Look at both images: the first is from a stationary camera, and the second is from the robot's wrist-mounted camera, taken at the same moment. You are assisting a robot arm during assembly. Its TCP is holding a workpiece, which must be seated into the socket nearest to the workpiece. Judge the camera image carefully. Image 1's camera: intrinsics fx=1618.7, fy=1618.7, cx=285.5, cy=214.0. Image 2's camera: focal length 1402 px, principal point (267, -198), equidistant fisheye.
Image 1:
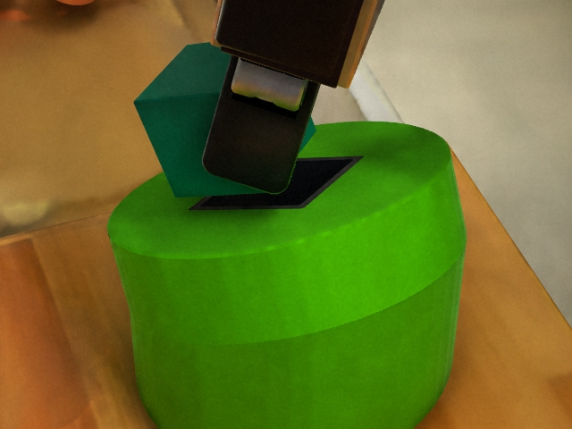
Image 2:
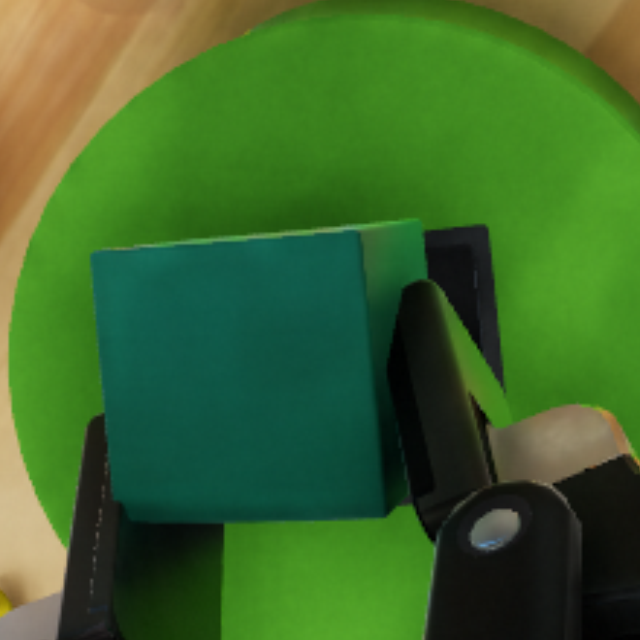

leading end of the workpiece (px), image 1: (246, 164)
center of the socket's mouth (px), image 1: (277, 182)
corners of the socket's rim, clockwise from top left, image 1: (198, 206), (256, 162), (354, 159), (299, 205)
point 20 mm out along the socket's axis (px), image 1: (259, 110)
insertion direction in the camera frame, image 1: [0.22, 0.92, 0.34]
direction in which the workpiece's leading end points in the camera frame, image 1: [0.33, 0.82, 0.46]
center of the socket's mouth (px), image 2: (361, 375)
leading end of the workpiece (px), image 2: (315, 349)
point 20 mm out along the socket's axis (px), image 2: (350, 404)
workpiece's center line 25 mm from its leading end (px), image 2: (245, 379)
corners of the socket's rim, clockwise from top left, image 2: (228, 267), (472, 242), (495, 479), (252, 500)
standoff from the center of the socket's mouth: 7 mm
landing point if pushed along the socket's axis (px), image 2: (320, 341)
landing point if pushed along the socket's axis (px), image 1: (252, 190)
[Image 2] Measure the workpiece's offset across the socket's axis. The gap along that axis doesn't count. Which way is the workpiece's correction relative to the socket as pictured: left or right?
Right
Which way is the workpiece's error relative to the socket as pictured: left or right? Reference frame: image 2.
Left
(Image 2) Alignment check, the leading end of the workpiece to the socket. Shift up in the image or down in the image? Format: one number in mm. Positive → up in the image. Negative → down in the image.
-4
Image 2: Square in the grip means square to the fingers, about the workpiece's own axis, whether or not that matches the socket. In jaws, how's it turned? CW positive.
+17.9°
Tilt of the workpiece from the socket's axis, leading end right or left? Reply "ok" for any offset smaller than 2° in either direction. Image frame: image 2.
right
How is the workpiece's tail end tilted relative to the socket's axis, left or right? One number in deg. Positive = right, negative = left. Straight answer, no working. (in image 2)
-11.0
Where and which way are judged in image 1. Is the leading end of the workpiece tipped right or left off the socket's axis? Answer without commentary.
right
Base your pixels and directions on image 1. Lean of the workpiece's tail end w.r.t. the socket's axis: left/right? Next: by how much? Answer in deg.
left, 7.6°
